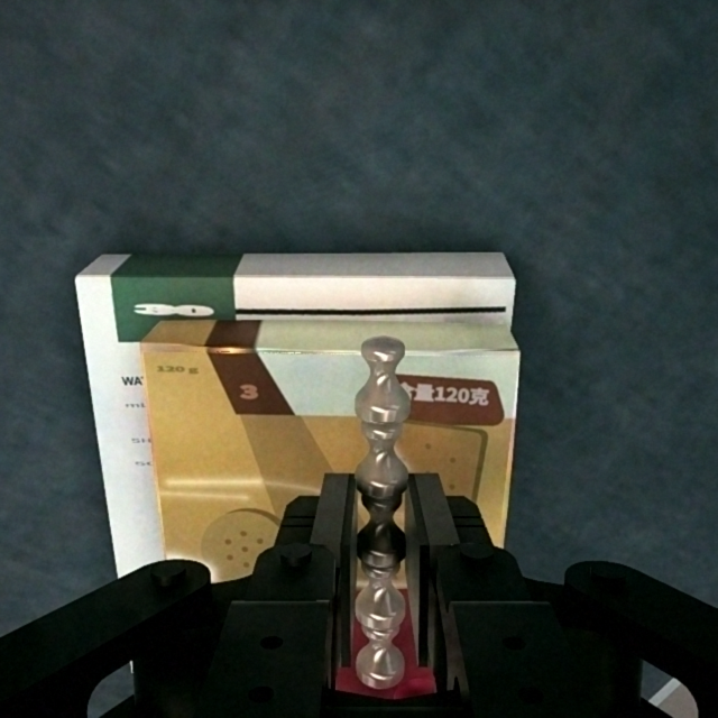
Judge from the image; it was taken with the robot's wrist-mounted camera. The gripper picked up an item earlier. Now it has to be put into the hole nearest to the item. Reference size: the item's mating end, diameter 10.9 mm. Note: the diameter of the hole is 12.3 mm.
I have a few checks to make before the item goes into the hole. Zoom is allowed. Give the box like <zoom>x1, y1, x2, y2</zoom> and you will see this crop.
<zoom>220, 448, 490, 718</zoom>
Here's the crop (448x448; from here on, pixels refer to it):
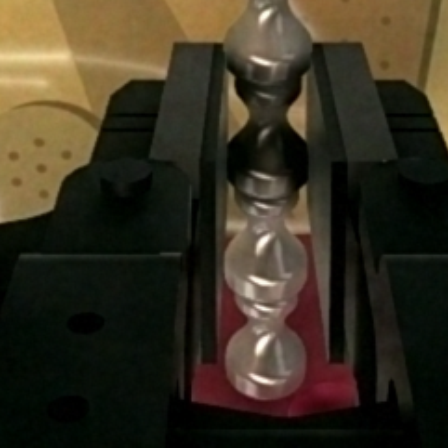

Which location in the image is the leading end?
(265, 373)

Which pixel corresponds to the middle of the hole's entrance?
(334, 418)

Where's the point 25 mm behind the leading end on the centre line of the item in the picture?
(267, 221)

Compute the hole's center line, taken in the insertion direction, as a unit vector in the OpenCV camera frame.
[0.00, 0.92, 0.39]

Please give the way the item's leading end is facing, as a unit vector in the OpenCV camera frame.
[0.00, 0.94, 0.35]

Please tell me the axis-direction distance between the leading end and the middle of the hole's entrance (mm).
3.0 mm

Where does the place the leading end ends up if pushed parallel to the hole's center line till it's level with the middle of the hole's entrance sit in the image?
(265, 390)

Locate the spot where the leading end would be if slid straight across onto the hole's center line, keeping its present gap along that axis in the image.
(334, 401)

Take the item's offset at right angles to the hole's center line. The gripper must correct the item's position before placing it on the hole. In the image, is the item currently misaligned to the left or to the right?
To the left

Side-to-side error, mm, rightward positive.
-9.4 mm

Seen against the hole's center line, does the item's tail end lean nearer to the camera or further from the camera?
Further

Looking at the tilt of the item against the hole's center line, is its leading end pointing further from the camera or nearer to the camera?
Nearer

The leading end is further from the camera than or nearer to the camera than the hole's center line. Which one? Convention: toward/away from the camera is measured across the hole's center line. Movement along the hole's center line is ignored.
Further

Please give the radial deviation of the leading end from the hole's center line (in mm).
10.3 mm
